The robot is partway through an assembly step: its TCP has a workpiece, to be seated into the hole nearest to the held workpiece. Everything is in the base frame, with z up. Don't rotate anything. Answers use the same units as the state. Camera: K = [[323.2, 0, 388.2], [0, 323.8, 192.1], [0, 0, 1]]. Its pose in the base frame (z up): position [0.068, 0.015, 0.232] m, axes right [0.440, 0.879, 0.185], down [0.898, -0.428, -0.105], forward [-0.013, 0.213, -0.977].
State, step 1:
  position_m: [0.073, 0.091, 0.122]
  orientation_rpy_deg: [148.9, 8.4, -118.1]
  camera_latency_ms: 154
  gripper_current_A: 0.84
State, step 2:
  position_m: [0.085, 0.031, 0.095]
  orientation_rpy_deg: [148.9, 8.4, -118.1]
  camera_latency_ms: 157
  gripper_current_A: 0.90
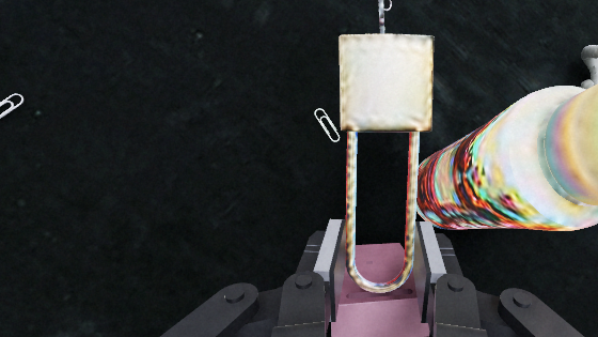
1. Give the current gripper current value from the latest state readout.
0.90 A

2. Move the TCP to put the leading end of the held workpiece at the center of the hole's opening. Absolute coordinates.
[0.087, 0.031, 0.089]
